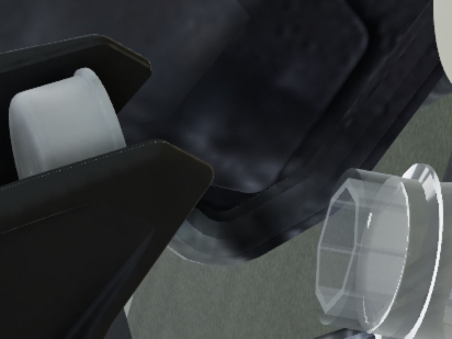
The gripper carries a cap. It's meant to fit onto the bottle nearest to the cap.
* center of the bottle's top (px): [336, 245]
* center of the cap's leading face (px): [109, 157]
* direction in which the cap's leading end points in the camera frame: [0.91, -0.24, 0.35]
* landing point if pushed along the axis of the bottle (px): [350, 200]

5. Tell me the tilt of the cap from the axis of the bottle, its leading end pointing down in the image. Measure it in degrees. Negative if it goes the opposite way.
-25

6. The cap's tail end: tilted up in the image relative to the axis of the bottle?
no

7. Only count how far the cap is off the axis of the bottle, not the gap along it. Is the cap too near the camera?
Yes
